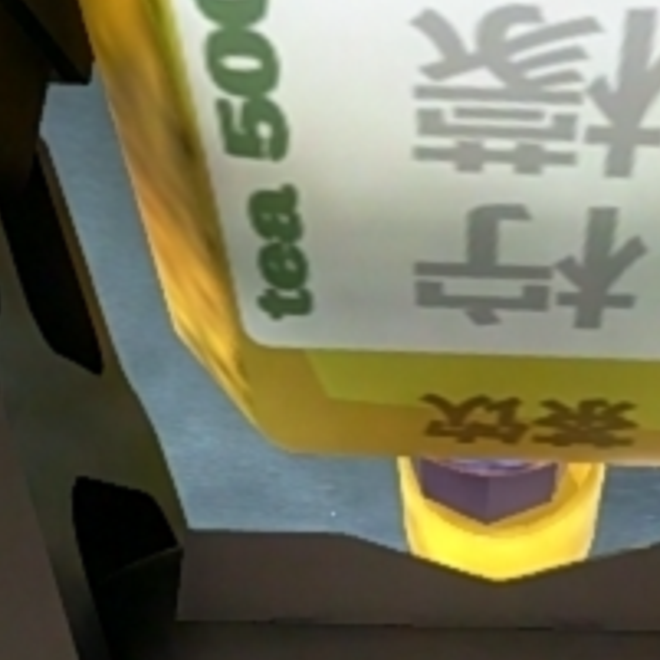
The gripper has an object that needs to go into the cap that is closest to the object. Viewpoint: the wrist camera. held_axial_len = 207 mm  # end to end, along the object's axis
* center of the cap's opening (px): [502, 438]
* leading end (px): [489, 437]
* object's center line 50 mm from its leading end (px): [499, 229]
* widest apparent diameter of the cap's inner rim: 181 px
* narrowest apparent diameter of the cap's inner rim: 166 px
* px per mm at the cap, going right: 7.1
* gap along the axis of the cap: 4.5 mm
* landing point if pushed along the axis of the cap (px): [489, 453]
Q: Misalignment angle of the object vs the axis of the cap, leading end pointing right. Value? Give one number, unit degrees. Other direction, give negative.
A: -1
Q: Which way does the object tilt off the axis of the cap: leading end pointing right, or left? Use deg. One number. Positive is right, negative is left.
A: -1
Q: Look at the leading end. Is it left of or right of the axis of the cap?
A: left
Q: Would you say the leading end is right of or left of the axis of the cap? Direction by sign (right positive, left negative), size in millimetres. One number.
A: -1.8
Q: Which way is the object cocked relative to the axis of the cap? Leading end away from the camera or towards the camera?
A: away
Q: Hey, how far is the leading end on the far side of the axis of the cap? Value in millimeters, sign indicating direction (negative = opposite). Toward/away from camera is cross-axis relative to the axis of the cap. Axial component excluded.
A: -2.4
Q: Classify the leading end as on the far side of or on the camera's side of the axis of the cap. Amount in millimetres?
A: camera's side, 2.4 mm
